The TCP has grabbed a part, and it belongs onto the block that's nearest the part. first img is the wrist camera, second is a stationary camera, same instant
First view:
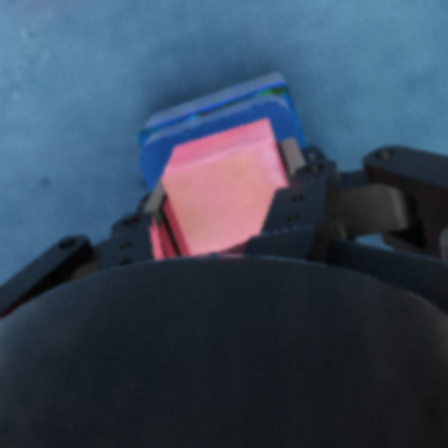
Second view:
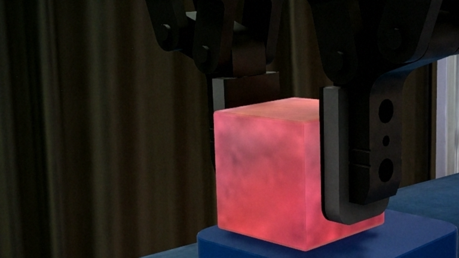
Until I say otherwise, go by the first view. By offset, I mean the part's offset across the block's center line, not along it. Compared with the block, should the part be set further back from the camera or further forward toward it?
Further back
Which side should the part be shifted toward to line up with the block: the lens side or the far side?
the far side
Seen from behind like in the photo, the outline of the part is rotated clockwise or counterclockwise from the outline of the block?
clockwise
